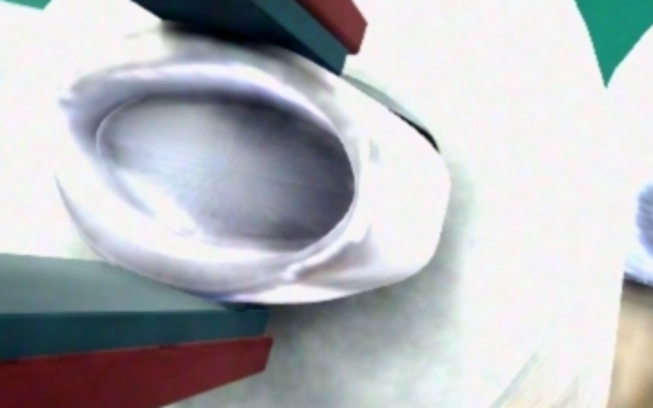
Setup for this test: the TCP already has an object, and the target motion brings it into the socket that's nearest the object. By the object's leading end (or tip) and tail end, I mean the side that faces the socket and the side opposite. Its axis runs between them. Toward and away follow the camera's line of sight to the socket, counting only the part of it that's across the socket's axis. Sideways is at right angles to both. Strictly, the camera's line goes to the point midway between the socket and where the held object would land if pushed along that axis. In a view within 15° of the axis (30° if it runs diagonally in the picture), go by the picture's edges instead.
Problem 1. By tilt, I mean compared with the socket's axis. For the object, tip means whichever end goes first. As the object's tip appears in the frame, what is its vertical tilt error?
Tip tilted up
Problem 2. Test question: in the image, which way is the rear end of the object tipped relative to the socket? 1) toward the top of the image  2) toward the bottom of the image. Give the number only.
2
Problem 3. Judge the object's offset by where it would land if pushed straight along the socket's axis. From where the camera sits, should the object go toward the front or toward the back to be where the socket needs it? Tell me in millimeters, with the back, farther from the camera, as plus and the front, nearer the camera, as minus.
+6.4 mm
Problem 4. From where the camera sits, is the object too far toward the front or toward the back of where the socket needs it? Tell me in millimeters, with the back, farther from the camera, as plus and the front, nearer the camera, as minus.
-6.4 mm
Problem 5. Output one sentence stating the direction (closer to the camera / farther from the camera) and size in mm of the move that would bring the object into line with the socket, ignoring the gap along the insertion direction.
Move it 6.4 mm farther from the camera.
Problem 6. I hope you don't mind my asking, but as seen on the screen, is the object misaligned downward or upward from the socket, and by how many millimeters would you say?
Downward, 1.8 mm
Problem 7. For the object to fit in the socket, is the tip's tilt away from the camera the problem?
No
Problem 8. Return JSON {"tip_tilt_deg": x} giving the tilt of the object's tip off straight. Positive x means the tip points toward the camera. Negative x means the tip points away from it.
{"tip_tilt_deg": 4.8}
